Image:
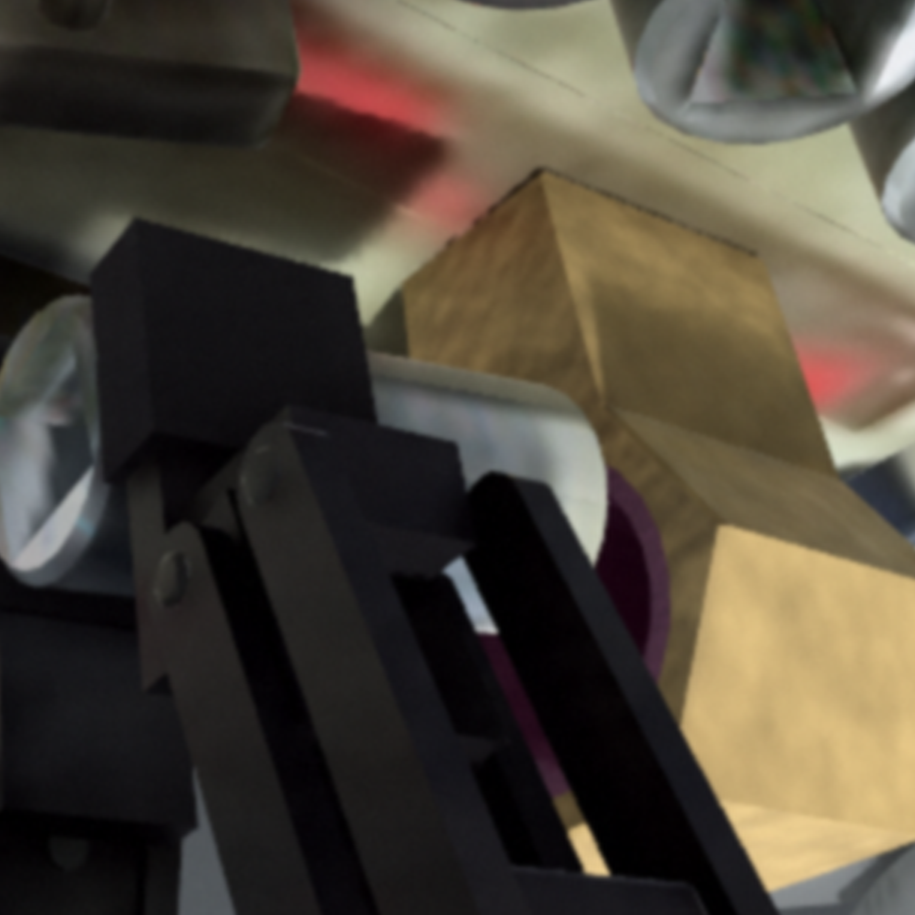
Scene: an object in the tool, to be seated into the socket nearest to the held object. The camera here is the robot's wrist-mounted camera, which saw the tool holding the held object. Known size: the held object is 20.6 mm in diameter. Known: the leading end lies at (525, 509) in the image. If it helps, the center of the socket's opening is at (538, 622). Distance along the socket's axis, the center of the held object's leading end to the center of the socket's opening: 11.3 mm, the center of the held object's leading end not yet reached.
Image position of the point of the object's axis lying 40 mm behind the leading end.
(101, 446)

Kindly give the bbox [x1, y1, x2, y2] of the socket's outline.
[439, 475, 650, 775]

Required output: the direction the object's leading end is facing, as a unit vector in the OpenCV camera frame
[0.85, 0.16, 0.51]

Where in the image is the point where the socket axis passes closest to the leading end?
(442, 600)

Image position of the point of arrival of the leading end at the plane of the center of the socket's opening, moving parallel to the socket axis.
(622, 535)

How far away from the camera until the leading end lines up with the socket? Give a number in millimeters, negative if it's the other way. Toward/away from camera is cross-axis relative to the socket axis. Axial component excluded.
+8

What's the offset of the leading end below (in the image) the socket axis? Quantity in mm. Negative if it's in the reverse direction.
-9

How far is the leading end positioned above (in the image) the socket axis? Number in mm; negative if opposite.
+9

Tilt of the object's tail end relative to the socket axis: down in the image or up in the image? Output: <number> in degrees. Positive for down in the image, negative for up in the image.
+5.3
